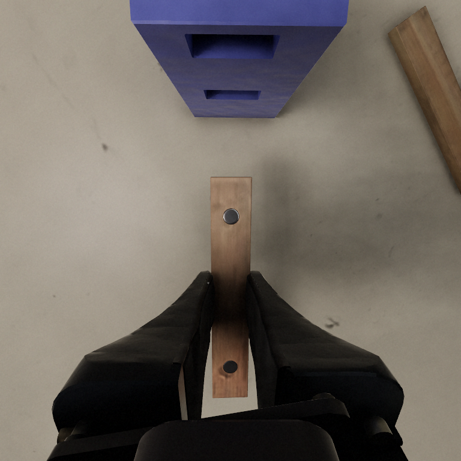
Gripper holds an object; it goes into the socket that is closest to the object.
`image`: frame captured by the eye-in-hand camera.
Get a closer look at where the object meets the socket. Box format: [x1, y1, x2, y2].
[100, 0, 380, 280]
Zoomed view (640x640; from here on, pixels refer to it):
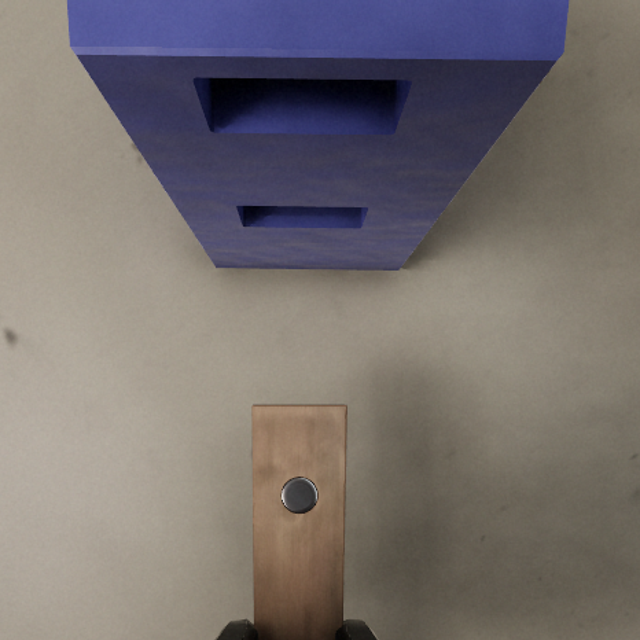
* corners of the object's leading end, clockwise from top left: (251, 404), (347, 404), (343, 405), (253, 405)

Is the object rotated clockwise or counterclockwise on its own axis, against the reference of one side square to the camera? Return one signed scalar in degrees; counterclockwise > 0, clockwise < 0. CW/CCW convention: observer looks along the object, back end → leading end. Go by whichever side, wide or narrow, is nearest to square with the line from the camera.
-2
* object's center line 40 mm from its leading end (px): (299, 605)
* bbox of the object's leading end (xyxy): [251, 404, 347, 405]

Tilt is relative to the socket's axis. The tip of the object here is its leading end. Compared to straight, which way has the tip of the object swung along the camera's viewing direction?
Away from the camera
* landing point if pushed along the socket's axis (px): (301, 207)

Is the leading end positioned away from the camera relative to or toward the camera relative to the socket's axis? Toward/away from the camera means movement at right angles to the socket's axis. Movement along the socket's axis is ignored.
toward

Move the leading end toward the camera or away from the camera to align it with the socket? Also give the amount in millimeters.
away, 6 mm
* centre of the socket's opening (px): (302, 217)
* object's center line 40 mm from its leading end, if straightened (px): (296, 602)
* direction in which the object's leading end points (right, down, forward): [0.00, -0.98, -0.18]

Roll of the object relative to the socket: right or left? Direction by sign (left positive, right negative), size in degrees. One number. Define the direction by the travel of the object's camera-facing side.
-2
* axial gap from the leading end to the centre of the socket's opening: 34 mm
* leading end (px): (299, 405)

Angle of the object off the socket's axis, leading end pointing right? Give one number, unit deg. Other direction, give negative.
-1

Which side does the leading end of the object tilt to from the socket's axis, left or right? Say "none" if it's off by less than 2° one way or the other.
none
